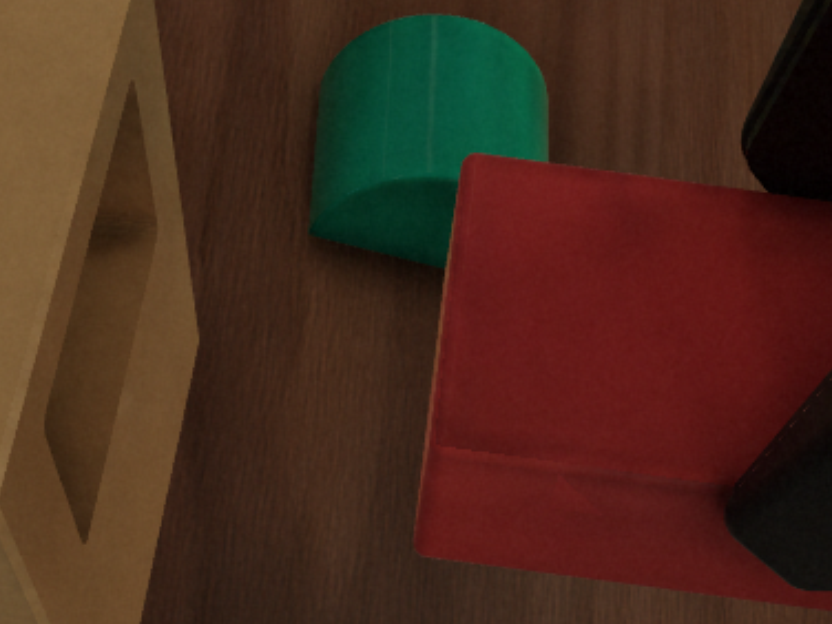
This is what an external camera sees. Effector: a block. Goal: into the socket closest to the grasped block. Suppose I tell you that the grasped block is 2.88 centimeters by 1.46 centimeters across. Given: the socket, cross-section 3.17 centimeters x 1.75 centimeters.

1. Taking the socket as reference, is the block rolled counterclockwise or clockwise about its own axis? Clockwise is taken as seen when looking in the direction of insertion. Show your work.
Across its leading end, its midline runs from (417, 507) to (450, 215)
Matched to the socket, that would run from (416, 515) to (452, 204)
So it's rolled about 4° clockwise
Final answer: Clockwise
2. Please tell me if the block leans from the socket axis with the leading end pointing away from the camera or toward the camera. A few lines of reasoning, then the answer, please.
If it were straight, the block would be seen about 90° from end-on
It's seen about 92° from end-on
Its tail end leans 92 - 90 = 2° away from the camera, so its leading end points toward the camera
Final answer: Toward
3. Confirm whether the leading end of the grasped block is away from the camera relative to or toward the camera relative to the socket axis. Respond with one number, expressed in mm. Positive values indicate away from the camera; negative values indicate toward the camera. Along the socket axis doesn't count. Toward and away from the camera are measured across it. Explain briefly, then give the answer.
Leading end at (435, 351), socket at (108, 315)
Gap along the axis ≈ 25.0 mm
Pushed straight in, it lands at (109, 312)
Its miss has a component of 1.4 px away from the camera
Scale that way ≈ 3.07 px/mm
Offset = 1.4 / 3.07 = 0.5 mm
Final answer: 0.5
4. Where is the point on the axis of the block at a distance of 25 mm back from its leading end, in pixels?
(760, 395)
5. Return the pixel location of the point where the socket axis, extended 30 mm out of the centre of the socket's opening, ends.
(500, 362)
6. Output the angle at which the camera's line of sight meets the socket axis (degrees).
77°
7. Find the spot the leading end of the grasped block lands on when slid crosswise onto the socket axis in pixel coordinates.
(434, 354)
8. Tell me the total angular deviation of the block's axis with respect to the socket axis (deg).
2°
